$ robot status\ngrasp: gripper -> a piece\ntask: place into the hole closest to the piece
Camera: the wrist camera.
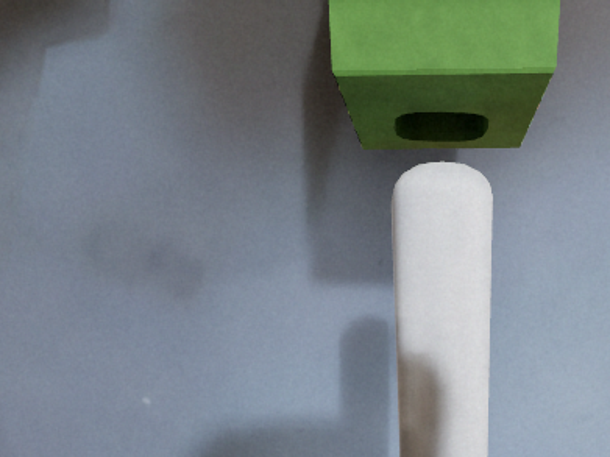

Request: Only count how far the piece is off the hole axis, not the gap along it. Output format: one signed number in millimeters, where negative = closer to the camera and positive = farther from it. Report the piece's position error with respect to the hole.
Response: -14
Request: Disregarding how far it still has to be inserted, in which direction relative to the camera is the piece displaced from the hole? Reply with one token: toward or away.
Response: toward
